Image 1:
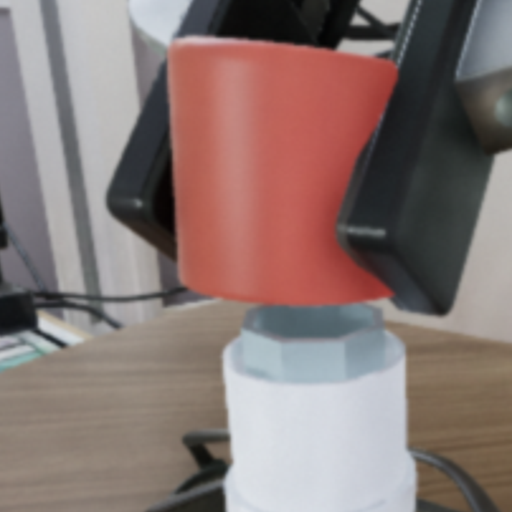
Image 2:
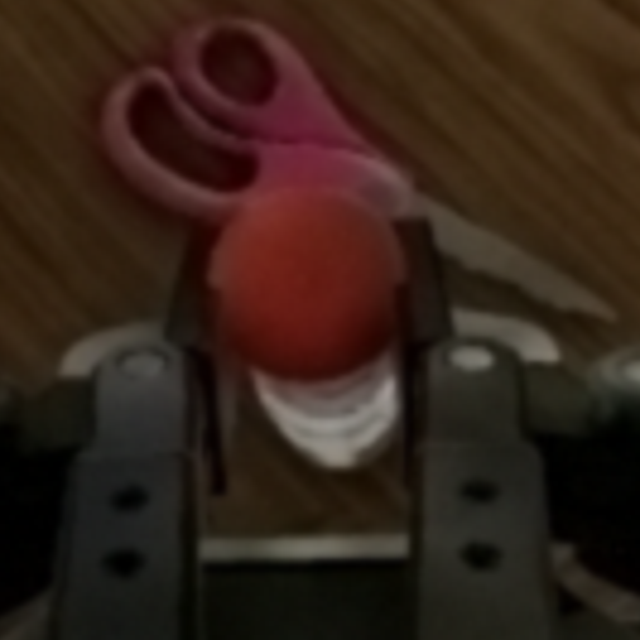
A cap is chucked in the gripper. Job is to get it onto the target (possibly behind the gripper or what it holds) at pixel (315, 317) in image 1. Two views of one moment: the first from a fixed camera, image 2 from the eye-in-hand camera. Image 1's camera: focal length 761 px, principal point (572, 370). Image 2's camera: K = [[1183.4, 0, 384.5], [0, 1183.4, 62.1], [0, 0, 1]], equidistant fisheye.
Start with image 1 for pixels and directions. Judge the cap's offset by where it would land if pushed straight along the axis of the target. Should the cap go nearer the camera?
No
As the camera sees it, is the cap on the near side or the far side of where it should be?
the near side
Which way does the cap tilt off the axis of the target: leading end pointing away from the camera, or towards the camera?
towards
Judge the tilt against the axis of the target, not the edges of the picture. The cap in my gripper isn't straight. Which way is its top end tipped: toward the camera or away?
Away from the camera.
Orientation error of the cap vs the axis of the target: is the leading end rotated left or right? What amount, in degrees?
2° left
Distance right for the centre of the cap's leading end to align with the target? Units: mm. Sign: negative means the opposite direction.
1.7
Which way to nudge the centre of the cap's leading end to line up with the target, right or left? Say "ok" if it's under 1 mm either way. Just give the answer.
right
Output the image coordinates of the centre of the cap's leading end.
(298, 281)
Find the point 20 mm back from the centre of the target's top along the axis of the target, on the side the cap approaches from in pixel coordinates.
(306, 164)
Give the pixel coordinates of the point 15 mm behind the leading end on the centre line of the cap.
(296, 156)
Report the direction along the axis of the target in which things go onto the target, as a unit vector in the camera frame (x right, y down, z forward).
[-0.08, 0.91, 0.40]
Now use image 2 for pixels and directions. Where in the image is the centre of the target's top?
(322, 341)
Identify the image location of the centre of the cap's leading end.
(313, 304)
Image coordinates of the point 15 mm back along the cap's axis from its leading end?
(310, 292)
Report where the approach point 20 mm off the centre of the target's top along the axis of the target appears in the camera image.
(316, 315)
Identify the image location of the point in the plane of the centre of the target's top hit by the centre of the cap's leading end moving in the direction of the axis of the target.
(315, 312)
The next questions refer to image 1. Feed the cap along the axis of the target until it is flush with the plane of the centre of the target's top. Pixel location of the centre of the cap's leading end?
(301, 329)
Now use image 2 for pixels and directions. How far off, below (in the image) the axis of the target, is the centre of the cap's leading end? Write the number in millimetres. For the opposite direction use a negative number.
-4.5
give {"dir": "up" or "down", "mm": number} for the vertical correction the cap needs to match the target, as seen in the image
{"dir": "down", "mm": 4.5}
